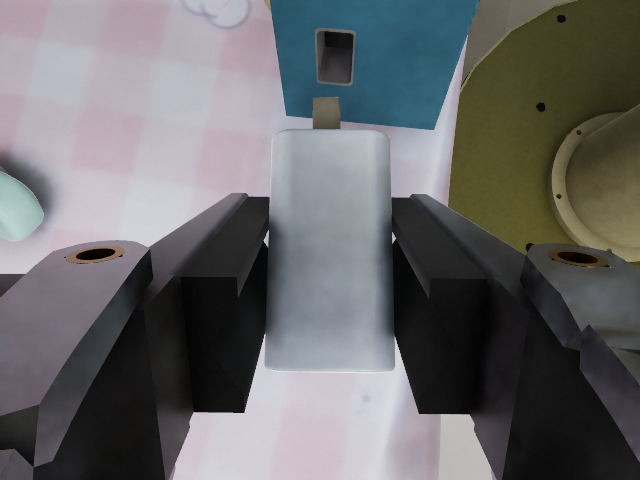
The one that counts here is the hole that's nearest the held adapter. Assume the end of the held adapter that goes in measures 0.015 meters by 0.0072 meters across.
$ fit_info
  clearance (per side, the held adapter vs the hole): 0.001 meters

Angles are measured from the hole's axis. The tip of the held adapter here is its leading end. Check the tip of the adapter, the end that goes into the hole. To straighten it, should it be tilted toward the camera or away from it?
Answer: Away from it
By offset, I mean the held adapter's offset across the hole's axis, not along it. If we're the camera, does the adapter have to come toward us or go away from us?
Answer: toward us
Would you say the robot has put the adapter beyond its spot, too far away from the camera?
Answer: Yes
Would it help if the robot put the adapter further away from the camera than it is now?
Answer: No
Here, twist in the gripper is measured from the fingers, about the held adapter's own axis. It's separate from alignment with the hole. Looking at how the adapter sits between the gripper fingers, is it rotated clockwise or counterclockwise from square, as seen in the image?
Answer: Counterclockwise
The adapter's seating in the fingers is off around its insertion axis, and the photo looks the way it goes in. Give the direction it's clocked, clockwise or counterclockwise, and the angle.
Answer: counterclockwise, 2.9°
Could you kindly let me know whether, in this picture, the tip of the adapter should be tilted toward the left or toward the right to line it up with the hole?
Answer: The tip should be tilted toward the right.
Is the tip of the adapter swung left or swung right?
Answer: It's swung left.
